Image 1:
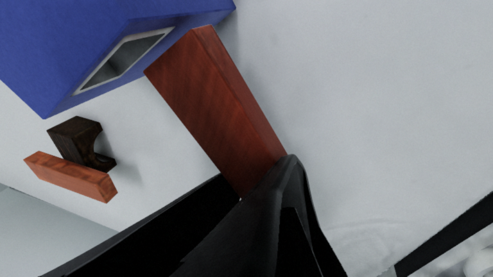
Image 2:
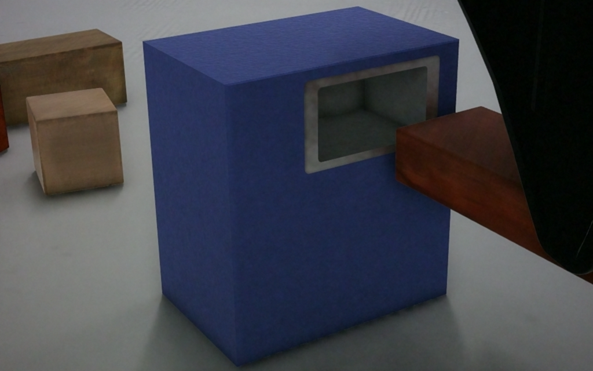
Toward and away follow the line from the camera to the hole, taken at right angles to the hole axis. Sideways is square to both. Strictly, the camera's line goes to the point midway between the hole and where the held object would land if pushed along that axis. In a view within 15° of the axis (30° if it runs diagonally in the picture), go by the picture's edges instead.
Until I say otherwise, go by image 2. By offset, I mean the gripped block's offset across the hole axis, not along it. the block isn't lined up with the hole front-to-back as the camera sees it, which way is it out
back, away from the camera
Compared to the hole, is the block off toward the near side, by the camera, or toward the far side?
Toward the far side, 19 mm.
